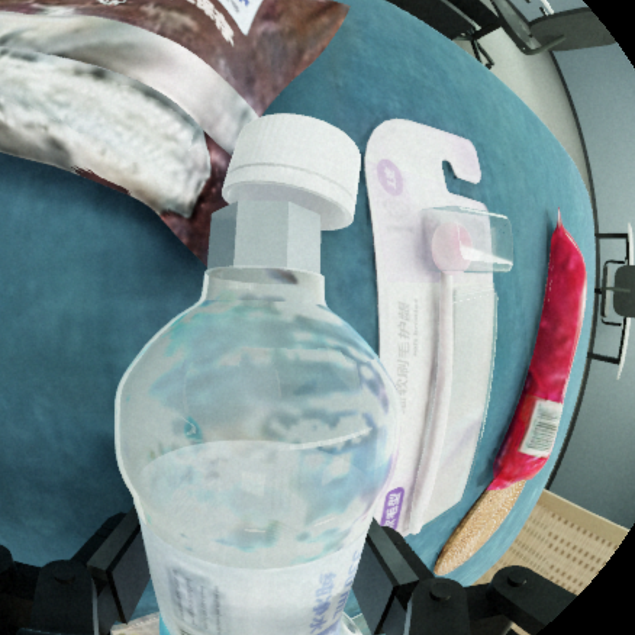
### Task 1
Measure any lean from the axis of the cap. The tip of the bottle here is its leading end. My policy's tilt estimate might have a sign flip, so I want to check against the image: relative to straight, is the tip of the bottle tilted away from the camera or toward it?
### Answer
The tip is tilted away from the camera.
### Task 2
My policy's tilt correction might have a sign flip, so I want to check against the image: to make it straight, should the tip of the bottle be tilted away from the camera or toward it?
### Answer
The tip should be tilted toward the camera.
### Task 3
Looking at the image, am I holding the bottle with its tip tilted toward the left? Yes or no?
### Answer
Yes
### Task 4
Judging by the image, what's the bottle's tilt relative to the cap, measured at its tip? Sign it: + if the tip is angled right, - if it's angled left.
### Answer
-10°
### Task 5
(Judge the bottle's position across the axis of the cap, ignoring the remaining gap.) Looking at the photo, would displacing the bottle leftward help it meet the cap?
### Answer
No
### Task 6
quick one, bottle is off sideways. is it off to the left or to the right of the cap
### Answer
to the left
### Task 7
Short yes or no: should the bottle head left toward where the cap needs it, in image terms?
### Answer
No
